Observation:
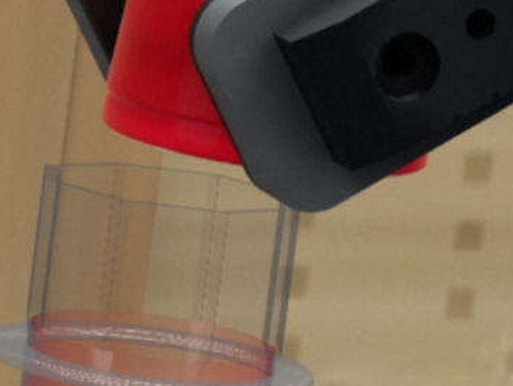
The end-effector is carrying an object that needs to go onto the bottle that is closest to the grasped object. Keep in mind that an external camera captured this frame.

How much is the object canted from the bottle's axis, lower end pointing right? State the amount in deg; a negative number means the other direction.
-0.8

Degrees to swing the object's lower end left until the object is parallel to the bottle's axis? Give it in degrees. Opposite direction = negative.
-0.8

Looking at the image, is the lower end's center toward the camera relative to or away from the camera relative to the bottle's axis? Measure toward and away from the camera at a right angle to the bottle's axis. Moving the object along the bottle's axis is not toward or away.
away

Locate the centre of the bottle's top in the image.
x=170, y=187

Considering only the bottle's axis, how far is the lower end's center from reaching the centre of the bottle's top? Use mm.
4.8 mm

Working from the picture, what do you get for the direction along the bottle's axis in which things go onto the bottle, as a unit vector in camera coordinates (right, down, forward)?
[-0.11, 0.98, 0.15]

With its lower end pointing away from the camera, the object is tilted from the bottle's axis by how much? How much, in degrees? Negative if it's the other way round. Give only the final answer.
+0.6

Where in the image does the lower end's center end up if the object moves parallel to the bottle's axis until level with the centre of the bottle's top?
x=257, y=192
